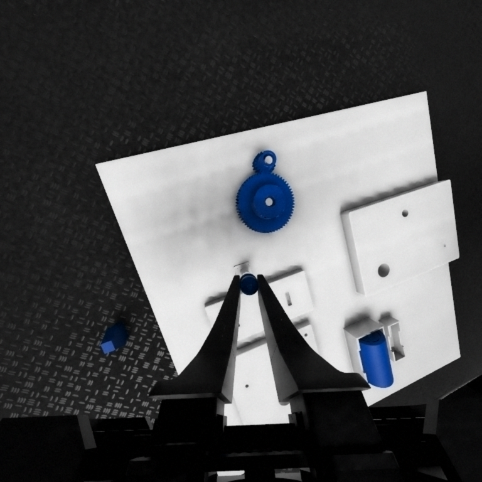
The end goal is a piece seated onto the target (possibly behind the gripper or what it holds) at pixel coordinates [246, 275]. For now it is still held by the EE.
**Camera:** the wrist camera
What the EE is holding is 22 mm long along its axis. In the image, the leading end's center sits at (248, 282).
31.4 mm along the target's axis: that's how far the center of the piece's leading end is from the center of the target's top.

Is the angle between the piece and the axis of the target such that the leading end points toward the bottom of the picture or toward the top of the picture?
down

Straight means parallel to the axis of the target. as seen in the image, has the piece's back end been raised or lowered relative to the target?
it's been raised.

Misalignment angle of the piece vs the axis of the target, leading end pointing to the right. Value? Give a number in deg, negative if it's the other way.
9

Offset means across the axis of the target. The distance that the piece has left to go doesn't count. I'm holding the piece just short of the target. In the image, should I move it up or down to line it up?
down

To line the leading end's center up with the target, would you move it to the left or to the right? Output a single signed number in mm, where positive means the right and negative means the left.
5.4

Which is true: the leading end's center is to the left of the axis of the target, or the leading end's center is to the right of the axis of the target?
left
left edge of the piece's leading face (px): (239, 282)
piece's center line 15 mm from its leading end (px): (249, 286)
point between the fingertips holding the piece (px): (246, 278)
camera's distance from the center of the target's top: 17.6 cm
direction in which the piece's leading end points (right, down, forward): [-0.02, 0.06, 1.00]
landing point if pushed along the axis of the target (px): (241, 272)
